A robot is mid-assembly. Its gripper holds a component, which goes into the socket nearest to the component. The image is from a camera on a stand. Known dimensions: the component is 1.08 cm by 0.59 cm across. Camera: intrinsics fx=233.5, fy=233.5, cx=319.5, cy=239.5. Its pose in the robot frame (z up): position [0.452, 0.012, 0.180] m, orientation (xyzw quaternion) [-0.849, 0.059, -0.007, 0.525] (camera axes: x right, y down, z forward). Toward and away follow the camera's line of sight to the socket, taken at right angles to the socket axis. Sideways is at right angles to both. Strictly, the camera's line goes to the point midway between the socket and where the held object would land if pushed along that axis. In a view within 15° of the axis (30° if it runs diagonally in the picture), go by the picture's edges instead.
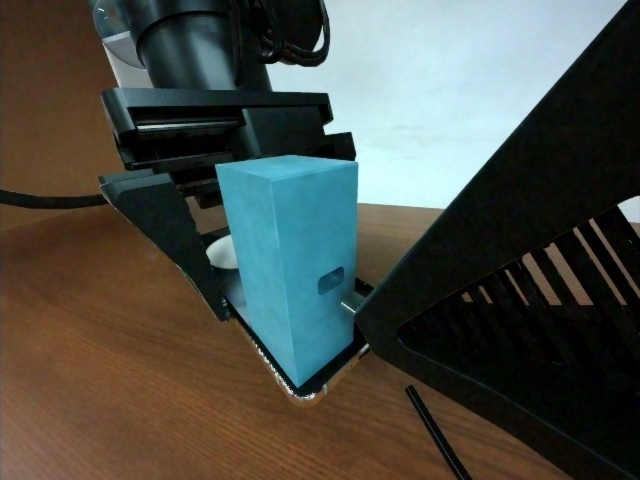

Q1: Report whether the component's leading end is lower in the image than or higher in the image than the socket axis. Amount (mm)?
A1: Lower, 2.2 mm
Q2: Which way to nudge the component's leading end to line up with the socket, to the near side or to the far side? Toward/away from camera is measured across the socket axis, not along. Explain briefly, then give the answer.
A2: Leading end at (347,298), socket at (331,280)
Gap along the axis ≈ 5.9 mm
Pushed straight in, it lands at (335,290)
Its miss has a component of 8.6 px to the far side
Scale that way ≈ 1.65 px/mm
Offset = 8.6 / 1.65 = 5.2 mm
=> Near side
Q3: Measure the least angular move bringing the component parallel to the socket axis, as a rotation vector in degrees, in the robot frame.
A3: [-6, -4, -6]
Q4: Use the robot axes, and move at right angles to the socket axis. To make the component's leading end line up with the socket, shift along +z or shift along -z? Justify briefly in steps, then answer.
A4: Move toward the bottom of the picture ≈ -2.2 mm, along [-0.62, -0.43, -0.66]
Move to the far side ≈ -5.2 mm, along [0.54, 0.37, -0.75]
z: -2.2 × -0.66 + -5.2 × -0.75 = 5.4 mm
=> +z
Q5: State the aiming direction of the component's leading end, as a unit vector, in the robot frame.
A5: [-0.65, 0.75, 0.12]
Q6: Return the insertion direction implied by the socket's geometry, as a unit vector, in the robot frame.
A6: [-0.57, 0.82, 0.00]
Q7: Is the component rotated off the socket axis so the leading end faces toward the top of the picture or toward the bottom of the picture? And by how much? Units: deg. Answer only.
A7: 0 degrees
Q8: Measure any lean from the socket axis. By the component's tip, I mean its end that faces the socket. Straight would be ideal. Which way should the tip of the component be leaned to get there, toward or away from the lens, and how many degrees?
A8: Away from the lens, 9°
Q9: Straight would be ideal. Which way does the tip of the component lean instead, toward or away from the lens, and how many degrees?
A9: Toward the lens, 9°
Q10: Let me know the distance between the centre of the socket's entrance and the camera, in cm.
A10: 8.3 cm
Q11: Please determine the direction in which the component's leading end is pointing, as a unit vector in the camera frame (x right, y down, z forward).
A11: [-0.73, -0.38, 0.56]
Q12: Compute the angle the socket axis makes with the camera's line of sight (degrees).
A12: 53 degrees
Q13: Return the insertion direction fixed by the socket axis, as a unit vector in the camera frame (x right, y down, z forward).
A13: [-0.65, -0.31, 0.69]
